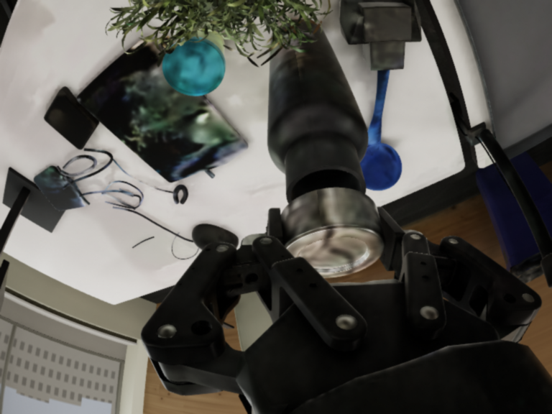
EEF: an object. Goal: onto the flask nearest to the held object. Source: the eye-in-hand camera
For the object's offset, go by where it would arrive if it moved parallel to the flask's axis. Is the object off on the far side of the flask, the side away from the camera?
Yes
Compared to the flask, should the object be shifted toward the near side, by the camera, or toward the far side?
Toward the near side, 2 mm.
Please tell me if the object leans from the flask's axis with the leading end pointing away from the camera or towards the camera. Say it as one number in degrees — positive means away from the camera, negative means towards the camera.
1
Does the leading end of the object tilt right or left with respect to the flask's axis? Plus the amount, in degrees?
0°
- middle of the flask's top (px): (326, 194)
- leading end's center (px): (328, 220)
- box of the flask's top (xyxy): [286, 165, 366, 218]
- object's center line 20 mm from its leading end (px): (333, 251)
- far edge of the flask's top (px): (330, 218)
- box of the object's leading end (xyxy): [279, 186, 377, 245]
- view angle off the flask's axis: 51°
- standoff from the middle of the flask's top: 17 mm
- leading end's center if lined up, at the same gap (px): (330, 217)
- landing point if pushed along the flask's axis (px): (325, 197)
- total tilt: 1°
